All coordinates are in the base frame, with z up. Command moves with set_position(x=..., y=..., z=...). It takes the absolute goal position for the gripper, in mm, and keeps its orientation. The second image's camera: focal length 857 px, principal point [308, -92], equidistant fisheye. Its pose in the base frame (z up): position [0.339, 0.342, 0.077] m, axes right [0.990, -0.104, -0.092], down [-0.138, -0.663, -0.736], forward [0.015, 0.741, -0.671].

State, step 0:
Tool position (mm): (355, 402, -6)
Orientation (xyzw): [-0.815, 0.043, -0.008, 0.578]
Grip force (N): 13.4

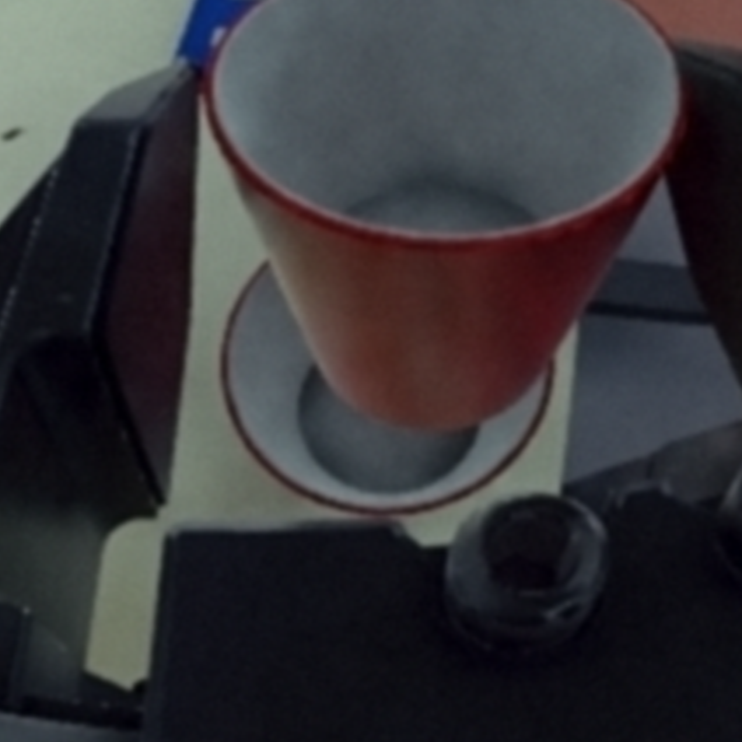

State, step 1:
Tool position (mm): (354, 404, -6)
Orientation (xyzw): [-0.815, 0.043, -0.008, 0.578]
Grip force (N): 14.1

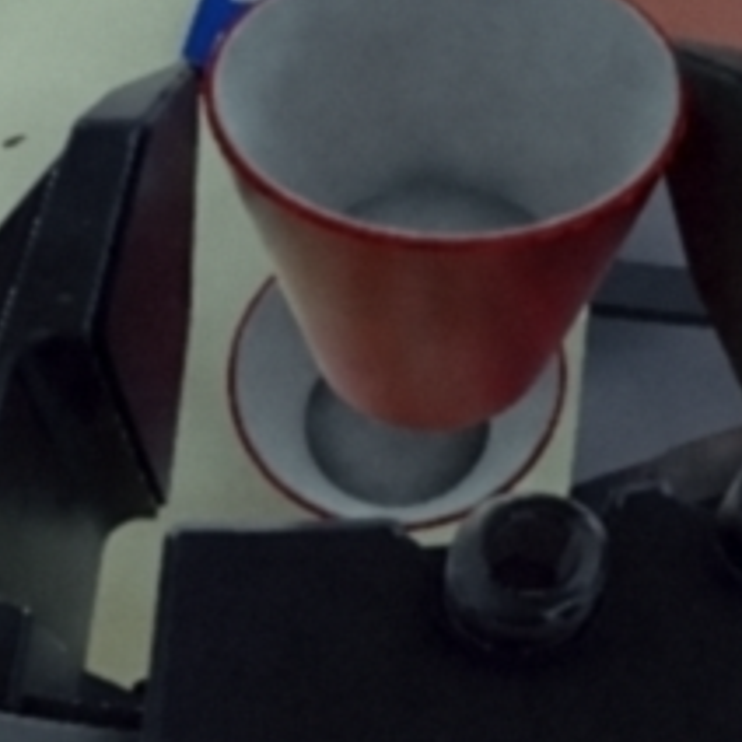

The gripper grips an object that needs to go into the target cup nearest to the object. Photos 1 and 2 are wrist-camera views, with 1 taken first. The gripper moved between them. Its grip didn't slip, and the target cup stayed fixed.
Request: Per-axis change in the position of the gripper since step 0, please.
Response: (-1, 2, 0)
